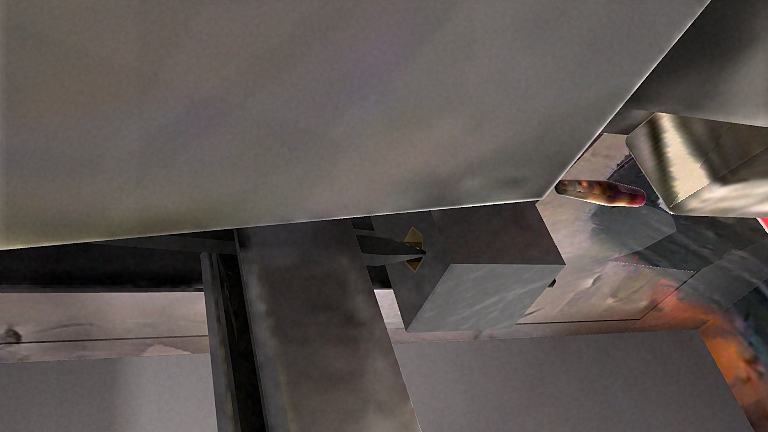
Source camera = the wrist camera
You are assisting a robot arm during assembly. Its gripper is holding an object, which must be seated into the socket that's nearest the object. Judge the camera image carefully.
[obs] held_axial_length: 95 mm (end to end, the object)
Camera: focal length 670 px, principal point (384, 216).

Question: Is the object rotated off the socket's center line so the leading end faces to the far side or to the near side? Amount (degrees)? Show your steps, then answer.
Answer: If it were straight, the object would be seen about 62° from end-on
It's seen about 50° from end-on
Its tail end leans 62 - 50 = 12° to the near side, so its leading end points to the far side
=> 12° to the far side
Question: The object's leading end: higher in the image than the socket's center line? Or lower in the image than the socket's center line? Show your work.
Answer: Leading end at (425, 253), socket at (413, 249)
Gap along the axis ≈ 1.5 mm
Pushed straight in, it lands at (431, 253)
Its miss has a component of 3.7 px toward the bottom of the picture
Scale that way ≈ 4.13 px/mm
Offset = 3.7 / 4.13 = 0.9 mm
=> lower
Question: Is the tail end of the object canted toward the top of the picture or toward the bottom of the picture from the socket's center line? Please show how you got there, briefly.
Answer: Leading end at (425, 253)
50 mm back along its center line: (225, 233)
If it were straight, that would be at (209, 249)
The difference has a component of 16.1 px toward the top of the picture
At about 5.06 px/mm, that's 16.1 / 5.06 = 3.2 mm
Its tail end leans asin(3.2 / 50) = 4° that way, so its leading end points toward the bottom of the picture
=> up
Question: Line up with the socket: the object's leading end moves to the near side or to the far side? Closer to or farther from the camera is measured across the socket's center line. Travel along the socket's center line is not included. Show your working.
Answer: Leading end at (425, 253), socket at (413, 249)
Gap along the axis ≈ 1.5 mm
Pushed straight in, it lands at (431, 253)
Its miss has a component of 17.6 px to the near side
Scale that way ≈ 1.93 px/mm
Offset = 17.6 / 1.93 = 9.1 mm
=> far side
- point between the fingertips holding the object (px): (274, 235)
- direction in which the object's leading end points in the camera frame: [0.80, 0.11, 0.59]
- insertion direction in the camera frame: [0.91, 0.04, 0.41]
